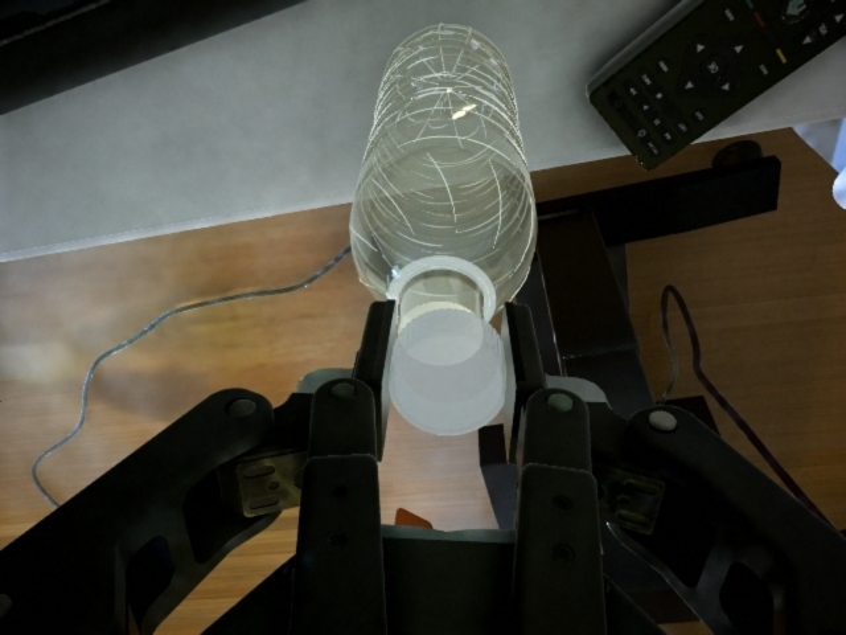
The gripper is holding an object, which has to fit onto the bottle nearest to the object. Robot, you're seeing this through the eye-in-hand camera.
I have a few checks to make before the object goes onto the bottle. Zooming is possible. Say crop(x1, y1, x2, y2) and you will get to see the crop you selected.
crop(310, 230, 540, 460)
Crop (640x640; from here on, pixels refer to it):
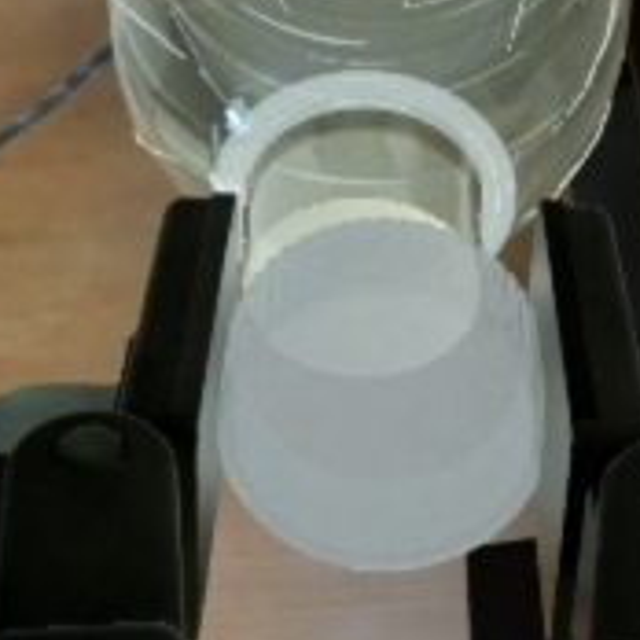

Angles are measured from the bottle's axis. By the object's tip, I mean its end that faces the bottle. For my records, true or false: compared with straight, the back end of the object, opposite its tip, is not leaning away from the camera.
True

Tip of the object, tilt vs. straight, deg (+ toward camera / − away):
-15.4°

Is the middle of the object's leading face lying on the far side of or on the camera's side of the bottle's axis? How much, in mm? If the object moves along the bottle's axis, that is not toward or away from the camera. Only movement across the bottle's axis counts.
Camera's side, 4.3 mm

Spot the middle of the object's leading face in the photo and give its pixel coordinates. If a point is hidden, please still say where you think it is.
[383, 361]

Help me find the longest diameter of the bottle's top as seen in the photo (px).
241 px

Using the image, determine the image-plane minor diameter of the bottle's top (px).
180 px

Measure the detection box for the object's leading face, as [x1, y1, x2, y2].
[225, 216, 543, 495]

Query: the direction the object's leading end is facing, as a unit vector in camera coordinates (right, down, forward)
[0.04, -0.42, 0.91]

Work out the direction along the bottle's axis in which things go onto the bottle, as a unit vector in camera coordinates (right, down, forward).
[0.04, -0.64, 0.76]

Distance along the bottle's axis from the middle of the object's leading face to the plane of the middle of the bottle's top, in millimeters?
14.4 mm

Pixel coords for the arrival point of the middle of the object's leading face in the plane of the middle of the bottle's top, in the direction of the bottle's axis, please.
[384, 259]
